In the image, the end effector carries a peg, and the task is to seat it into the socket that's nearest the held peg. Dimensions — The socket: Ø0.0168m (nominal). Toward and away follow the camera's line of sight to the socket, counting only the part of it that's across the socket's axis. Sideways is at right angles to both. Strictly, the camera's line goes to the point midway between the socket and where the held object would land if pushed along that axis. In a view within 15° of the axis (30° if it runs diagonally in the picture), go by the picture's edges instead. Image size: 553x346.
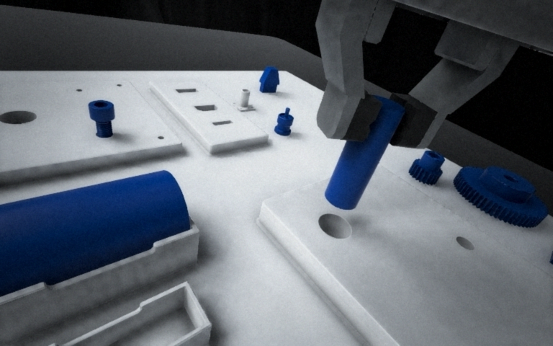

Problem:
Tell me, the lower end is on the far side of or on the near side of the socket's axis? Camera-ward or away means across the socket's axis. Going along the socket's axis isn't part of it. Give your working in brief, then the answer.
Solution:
Lower end at (340, 199), socket at (335, 225)
Gap along the axis ≈ 13.7 mm
Pushed straight in, it lands at (331, 219)
Its miss has a component of 3.4 px to the far side
Scale that way ≈ 1.26 px/mm
Offset = 3.4 / 1.26 = 2.7 mm
Answer: far side
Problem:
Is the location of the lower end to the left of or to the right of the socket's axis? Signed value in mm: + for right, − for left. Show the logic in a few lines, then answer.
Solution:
Lower end at (340, 199), socket at (335, 225)
Gap along the axis ≈ 13.7 mm
Pushed straight in, it lands at (331, 219)
Its miss has a component of 5.8 px left
Scale that way ≈ 2.06 px/mm
Offset = 5.8 / 2.06 = 2.8 mm
Answer: -2.8
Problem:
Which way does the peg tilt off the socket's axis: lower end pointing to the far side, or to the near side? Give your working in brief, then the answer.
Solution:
If it were straight, the peg would be seen about 56° from end-on
It's seen about 58° from end-on
Its tail end leans 58 - 56 = 2° to the far side, so its lower end points to the near side
Answer: near side
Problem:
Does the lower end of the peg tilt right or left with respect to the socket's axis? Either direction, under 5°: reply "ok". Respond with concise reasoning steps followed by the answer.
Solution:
Lower end at (340, 199)
30 mm back along its center line: (365, 144)
If it were straight, that would be at (363, 145)
The difference has a component of 1.5 px right
At about 2.44 px/mm, that's 1.5 / 2.44 = 0.6 mm
Its tail end leans asin(0.6 / 30) = 1° that way, so its lower end points left
Answer: ok
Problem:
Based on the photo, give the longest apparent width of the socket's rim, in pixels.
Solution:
35 px
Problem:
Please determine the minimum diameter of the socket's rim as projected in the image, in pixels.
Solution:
21 px
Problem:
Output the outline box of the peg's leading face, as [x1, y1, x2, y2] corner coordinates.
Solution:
[324, 188, 356, 210]
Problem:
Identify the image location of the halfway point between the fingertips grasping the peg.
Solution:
(368, 140)
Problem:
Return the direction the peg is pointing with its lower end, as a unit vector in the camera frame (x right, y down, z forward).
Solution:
[-0.24, 0.81, 0.53]
